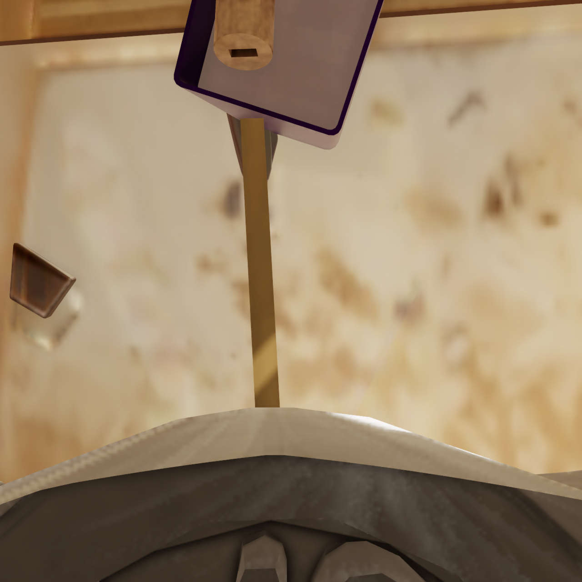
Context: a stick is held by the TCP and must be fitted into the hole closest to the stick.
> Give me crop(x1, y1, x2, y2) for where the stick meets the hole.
crop(170, 10, 380, 220)
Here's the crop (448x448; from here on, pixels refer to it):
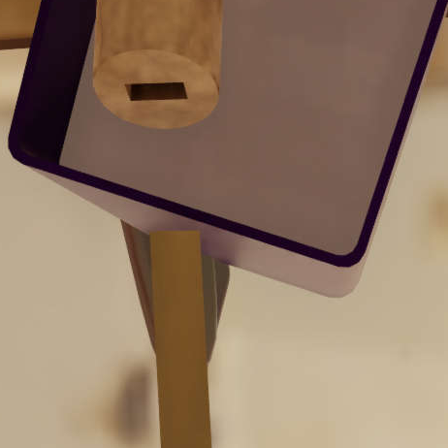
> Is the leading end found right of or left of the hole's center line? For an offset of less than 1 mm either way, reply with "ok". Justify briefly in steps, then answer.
Leading end at (174, 234), hole at (156, 91)
Gap along the axis ≈ 25.9 mm
Pushed straight in, it lands at (180, 100)
Its miss has a component of 24.3 px right
Scale that way ≈ 5.5 px/mm
Offset = 24.3 / 5.5 = 4.4 mm
=> right
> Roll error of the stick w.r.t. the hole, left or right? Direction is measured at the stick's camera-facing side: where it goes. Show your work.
Across its leading end, its midline runs from (149, 235) to (199, 234)
Matched to the hole, that would run from (150, 237) to (199, 232)
So it's rolled about 10° right
=> right
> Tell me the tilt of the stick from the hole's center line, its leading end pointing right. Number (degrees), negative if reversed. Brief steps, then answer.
Leading end at (174, 234)
30 mm back along its center line: (183, 395)
If it were straight, that would be at (168, 395)
The difference has a component of 15.5 px right
At about 5.61 px/mm, that's 15.5 / 5.61 = 2.8 mm
Its back end leans asin(2.8 / 30) = 5° that way, so its leading end points left
=> -5
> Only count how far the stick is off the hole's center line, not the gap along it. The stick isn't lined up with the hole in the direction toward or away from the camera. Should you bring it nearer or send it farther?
Nearer
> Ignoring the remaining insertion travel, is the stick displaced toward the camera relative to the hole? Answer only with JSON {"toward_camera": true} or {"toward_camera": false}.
{"toward_camera": false}
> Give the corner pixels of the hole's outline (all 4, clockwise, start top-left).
(124, 84), (183, 82), (187, 99), (130, 100)
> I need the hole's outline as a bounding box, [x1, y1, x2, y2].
[124, 82, 187, 100]
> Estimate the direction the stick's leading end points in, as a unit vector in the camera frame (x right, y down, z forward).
[-0.06, -0.99, 0.08]
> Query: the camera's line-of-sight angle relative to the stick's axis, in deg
64°
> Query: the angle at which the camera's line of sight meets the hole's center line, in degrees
56°
